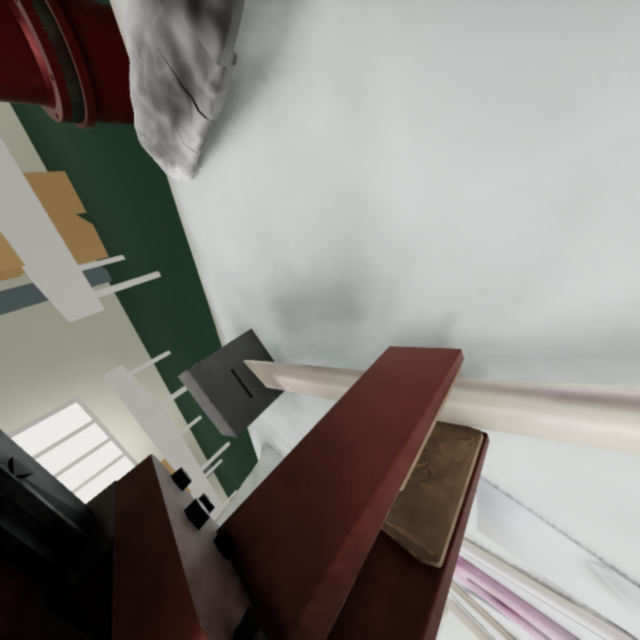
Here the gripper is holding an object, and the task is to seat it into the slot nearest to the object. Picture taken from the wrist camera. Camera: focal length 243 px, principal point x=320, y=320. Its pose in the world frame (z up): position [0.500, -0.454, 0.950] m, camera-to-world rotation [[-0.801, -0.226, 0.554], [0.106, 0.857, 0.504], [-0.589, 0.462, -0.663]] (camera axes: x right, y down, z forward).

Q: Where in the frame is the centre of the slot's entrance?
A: x=242, y=384
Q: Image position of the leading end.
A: x=255, y=373
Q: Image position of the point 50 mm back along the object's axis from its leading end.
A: x=304, y=379
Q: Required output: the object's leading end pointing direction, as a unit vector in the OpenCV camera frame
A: [-0.70, 0.10, 0.71]
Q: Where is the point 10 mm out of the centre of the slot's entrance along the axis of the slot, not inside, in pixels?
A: x=247, y=382
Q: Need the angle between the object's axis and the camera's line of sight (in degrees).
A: 30°
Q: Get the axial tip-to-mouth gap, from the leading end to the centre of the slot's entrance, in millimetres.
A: 18 mm
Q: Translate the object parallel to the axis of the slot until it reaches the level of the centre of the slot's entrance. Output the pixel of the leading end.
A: x=245, y=377
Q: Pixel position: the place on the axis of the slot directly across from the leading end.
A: x=252, y=381
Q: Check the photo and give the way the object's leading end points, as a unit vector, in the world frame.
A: [0.93, 0.36, -0.01]
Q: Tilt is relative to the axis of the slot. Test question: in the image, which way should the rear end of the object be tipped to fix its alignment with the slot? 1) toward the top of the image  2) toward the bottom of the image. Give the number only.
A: 1
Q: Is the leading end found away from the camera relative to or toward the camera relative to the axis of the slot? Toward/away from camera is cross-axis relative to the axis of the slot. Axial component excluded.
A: Away
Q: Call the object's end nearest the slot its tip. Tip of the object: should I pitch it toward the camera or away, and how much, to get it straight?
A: Away, 4°
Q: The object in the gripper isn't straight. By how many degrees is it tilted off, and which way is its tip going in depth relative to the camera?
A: 4°, tip toward the camera
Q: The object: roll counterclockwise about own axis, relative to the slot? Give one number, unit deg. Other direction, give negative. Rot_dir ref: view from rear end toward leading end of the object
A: 10
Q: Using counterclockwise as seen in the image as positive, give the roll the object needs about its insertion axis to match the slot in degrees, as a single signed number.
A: -10
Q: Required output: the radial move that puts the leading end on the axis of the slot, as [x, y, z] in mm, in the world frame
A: [-1.4, 2.0, 4.5]
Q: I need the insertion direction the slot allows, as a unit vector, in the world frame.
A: [0.82, 0.57, 0.00]
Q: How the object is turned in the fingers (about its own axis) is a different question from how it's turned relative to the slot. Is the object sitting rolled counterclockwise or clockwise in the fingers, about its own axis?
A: Counterclockwise
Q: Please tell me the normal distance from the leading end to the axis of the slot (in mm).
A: 5 mm
